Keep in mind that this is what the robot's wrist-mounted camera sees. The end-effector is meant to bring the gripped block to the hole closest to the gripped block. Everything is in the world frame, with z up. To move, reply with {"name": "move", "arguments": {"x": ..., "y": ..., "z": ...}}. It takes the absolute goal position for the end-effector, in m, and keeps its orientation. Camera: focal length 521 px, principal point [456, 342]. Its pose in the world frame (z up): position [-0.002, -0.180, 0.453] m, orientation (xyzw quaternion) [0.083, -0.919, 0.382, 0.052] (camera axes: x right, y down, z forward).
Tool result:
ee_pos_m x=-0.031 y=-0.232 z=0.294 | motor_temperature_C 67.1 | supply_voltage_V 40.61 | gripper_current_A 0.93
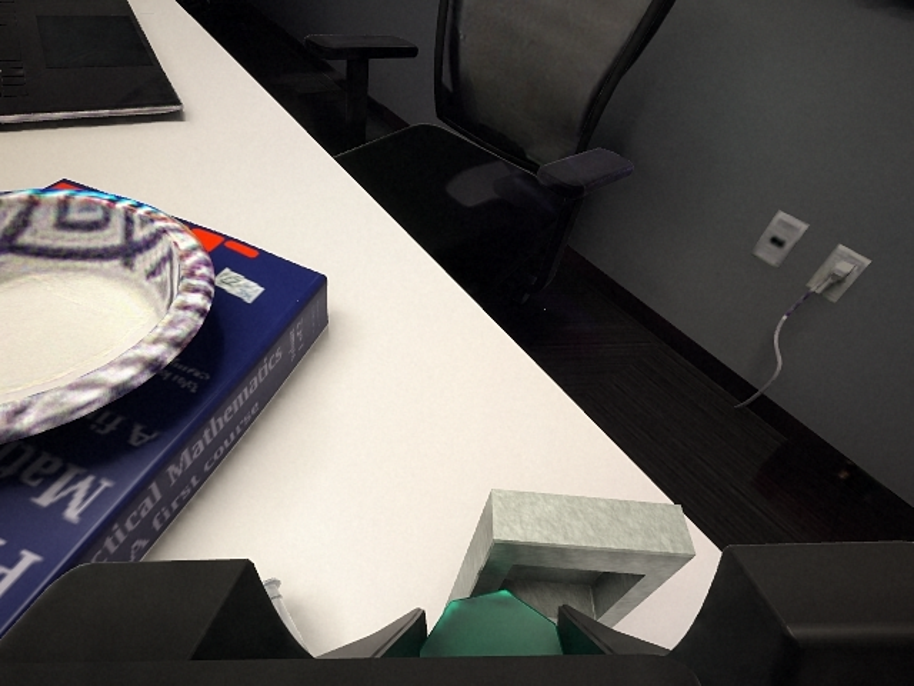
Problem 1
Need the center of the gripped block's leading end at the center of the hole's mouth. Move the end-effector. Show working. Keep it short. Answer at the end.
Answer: Now at x=-0.031 y=-0.232 z=0.294
Move by x=-0.022 y=-0.006 z=0.006
x: -0.031 - 0.022 = -0.053
y: -0.232 - 0.006 = -0.238
z: 0.294 + 0.006 = 0.300
Answer: {"name": "move", "arguments": {"x": -0.053, "y": -0.238, "z": 0.300}}
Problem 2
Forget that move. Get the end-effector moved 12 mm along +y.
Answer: {"name": "move", "arguments": {"x": -0.031, "y": -0.220, "z": 0.294}}
